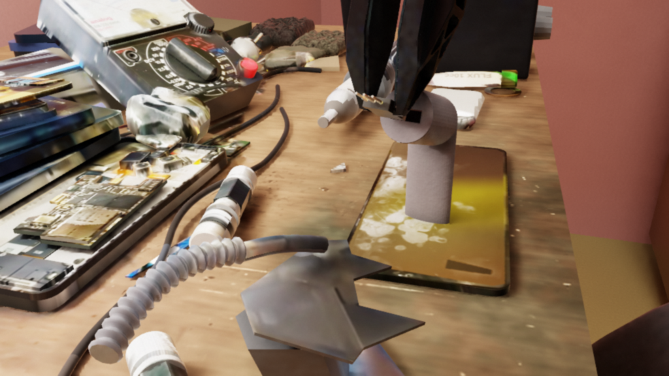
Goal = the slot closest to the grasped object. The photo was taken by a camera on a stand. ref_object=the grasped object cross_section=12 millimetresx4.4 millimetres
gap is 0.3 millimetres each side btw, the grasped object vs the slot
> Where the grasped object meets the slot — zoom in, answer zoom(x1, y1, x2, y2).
zoom(350, 60, 450, 160)
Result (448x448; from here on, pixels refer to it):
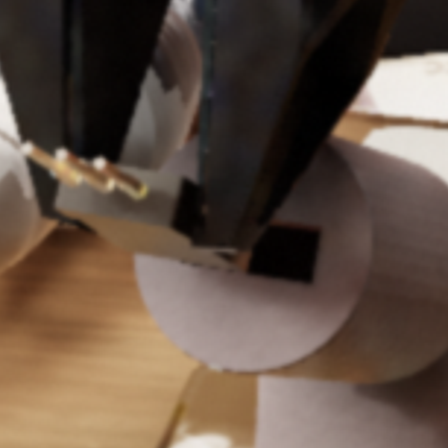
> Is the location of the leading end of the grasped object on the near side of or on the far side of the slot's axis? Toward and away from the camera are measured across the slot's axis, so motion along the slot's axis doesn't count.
Far side
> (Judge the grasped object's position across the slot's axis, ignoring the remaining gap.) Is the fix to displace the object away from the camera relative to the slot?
No
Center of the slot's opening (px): x=250, y=245
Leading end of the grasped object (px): x=192, y=238
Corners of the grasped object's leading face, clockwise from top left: x=137, y=203, x=260, y=224, x=248, y=273, x=126, y=251
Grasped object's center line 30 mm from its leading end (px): x=68, y=154
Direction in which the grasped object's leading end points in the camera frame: [0.41, 0.10, 0.90]
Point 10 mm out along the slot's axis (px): x=210, y=237
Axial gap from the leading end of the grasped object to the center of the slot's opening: 0.51 cm
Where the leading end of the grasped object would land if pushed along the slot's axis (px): x=213, y=242
